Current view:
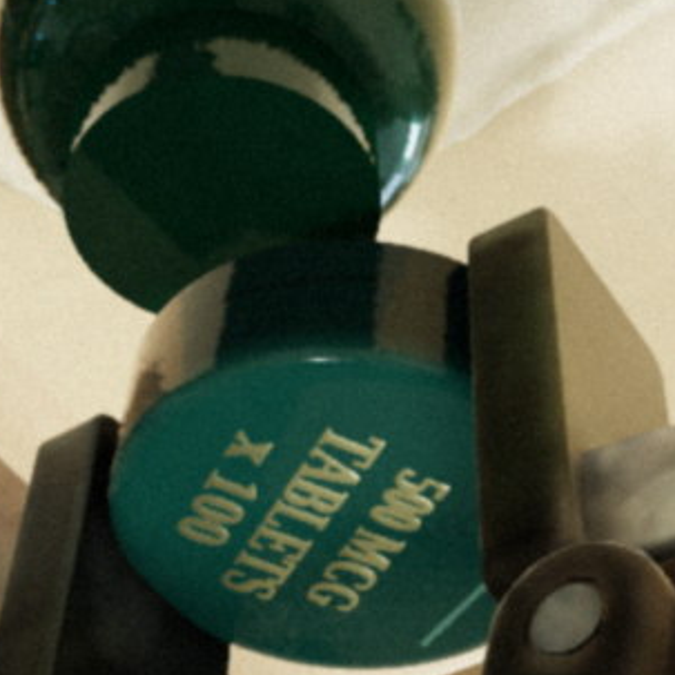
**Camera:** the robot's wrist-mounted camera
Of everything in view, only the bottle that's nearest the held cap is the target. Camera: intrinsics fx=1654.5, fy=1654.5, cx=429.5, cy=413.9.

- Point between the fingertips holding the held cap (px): (342, 389)
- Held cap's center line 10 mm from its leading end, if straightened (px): (362, 496)
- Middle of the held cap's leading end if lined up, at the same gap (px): (218, 383)
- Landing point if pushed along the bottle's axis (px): (347, 239)
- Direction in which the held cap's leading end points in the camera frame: [0.03, -0.71, 0.71]
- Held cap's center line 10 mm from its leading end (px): (350, 496)
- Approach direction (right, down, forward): [-0.07, -0.70, 0.71]
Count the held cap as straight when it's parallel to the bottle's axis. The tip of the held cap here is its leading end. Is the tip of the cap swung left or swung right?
It's swung right.
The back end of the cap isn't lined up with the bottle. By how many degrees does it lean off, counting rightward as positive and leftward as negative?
-5°
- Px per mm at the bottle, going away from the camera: 8.3
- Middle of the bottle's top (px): (223, 209)
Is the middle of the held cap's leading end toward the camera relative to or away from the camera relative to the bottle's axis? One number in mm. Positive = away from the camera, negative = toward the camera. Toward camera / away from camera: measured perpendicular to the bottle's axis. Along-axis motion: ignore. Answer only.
+3.7
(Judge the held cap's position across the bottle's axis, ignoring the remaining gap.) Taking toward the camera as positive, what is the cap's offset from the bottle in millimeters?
-3.7 mm
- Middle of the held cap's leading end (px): (357, 412)
